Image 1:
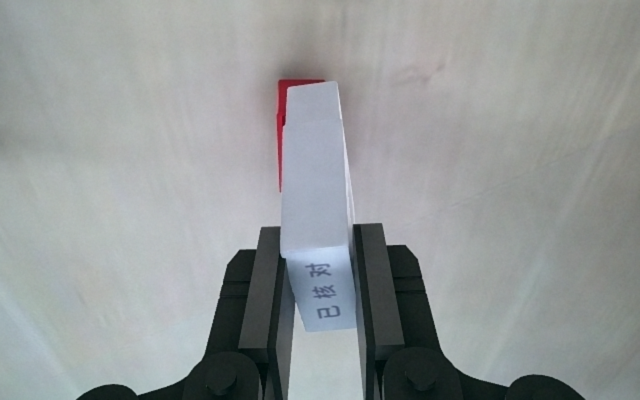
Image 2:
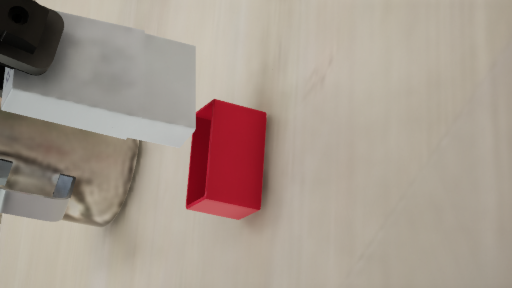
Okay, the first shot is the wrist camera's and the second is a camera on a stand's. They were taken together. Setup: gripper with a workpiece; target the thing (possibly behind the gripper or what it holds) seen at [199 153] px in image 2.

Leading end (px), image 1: [320, 130]
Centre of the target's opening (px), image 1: [302, 156]
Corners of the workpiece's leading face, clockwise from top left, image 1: [286, 87], [336, 80], [348, 167], [305, 172]
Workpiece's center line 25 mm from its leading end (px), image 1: [321, 184]
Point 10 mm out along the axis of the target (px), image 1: [303, 174]
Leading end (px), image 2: [187, 96]
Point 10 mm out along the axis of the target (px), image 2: [173, 147]
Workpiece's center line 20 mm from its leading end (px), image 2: [133, 84]
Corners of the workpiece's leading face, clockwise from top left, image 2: [195, 44], [195, 129], [178, 149], [179, 66]
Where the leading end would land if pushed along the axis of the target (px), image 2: [210, 102]
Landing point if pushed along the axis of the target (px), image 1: [319, 114]
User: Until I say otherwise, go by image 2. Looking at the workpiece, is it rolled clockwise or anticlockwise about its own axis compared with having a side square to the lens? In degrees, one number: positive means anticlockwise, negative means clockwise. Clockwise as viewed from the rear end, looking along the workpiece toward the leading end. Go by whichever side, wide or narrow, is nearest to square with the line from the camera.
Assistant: 34
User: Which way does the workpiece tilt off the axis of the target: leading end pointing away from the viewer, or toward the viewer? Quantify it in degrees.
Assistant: Toward, 1°
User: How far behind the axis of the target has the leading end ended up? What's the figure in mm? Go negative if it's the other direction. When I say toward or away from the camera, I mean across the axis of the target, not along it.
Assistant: 2.0
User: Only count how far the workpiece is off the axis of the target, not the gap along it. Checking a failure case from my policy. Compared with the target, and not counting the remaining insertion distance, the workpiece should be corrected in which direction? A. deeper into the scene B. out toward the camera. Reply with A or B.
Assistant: B
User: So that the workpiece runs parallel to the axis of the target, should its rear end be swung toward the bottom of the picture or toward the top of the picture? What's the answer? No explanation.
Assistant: Up
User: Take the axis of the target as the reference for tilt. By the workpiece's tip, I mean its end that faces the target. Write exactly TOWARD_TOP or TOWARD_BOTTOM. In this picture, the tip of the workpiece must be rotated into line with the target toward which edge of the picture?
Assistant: TOWARD_BOTTOM
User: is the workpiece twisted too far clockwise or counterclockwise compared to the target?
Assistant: counterclockwise
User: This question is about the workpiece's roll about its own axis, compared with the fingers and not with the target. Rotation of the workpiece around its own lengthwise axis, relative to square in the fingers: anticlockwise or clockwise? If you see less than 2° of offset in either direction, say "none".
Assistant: Anticlockwise
